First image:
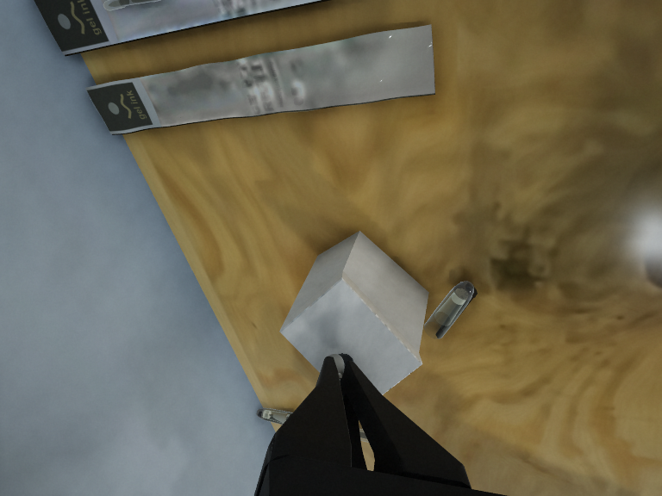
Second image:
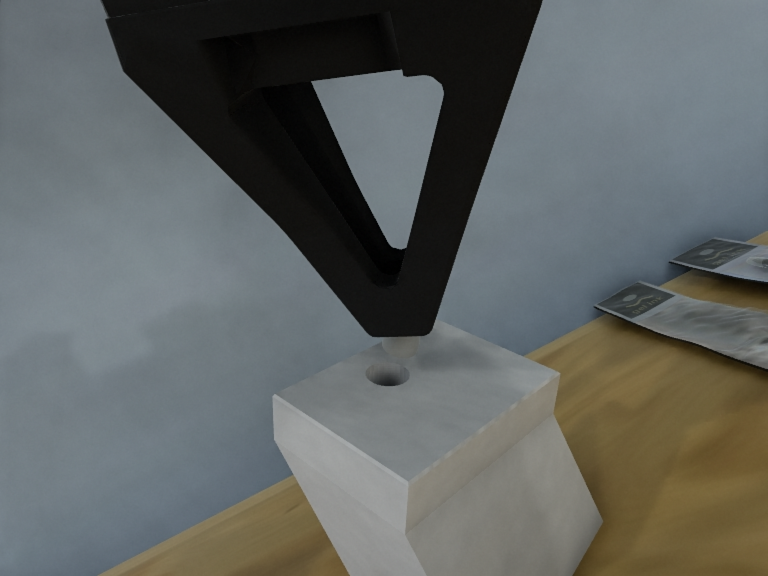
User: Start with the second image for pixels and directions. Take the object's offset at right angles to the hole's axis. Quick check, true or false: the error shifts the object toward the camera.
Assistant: False
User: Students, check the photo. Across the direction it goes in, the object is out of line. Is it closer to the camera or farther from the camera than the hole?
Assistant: Farther
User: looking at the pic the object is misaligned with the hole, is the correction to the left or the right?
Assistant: to the left
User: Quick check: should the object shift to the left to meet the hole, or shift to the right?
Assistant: It should shift to the left.
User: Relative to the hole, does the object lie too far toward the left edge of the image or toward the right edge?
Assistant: It lies too far toward the right edge.
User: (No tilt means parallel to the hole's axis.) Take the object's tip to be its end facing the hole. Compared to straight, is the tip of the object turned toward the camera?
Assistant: No
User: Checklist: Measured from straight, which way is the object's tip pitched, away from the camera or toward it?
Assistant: The tip is pitched 11° away from the camera.
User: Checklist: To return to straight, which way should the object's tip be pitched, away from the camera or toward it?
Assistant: The tip should be pitched 11° toward the camera.
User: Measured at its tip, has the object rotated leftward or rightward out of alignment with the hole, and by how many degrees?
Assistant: Leftward, 8°
